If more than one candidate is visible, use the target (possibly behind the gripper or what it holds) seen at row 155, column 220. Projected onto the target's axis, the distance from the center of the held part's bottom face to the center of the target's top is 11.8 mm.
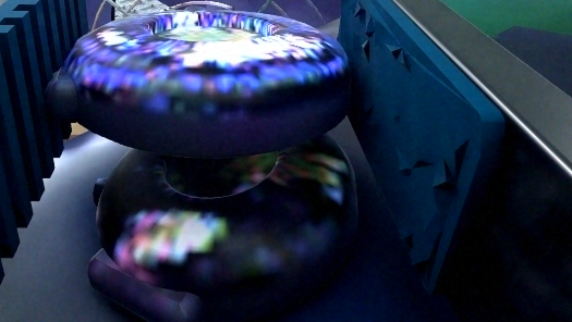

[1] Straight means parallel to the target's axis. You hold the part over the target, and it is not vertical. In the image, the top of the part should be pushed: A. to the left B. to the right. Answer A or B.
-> A
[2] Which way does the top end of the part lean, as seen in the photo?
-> Right
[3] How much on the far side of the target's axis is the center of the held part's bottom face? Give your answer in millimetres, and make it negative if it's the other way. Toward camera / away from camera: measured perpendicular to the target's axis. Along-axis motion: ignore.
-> 0
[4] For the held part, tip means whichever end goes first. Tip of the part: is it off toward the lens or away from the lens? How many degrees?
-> Toward the lens, 5°
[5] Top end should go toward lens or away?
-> toward
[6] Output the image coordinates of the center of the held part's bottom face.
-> x=209, y=95
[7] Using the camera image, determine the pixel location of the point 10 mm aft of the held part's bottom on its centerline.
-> x=210, y=37
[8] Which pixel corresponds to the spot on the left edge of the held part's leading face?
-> x=70, y=97
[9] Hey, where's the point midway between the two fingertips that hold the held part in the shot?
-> x=210, y=26
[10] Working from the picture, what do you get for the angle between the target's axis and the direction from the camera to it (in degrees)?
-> 56°
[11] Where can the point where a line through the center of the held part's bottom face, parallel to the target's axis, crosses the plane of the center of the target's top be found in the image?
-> x=220, y=156
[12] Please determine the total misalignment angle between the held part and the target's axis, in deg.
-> 12°
